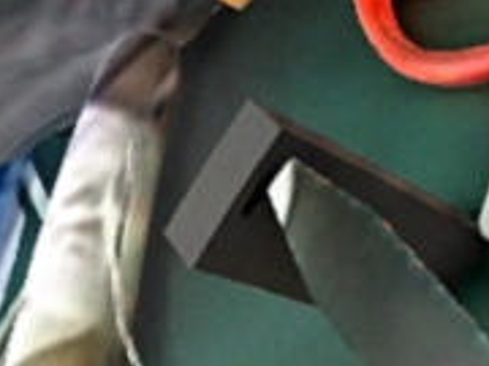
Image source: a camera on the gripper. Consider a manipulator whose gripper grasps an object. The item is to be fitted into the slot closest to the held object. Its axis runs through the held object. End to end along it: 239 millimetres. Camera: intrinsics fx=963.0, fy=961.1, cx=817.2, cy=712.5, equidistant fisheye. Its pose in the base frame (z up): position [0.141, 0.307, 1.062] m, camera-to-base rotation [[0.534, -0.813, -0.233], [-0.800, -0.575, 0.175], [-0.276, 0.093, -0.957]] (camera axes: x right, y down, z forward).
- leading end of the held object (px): (281, 175)
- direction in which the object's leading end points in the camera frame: [-0.68, -0.71, 0.18]
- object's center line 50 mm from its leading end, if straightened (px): (404, 300)

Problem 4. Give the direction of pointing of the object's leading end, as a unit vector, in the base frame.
[0.18, 0.98, -0.05]

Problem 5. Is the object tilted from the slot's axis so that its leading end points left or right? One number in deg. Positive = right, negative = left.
1

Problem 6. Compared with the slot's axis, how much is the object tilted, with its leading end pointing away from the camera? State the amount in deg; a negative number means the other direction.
3

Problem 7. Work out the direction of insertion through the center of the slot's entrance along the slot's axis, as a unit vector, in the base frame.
[0.17, 0.98, 0.00]

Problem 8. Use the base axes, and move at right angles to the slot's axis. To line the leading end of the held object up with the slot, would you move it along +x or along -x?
-x
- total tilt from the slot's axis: 3°
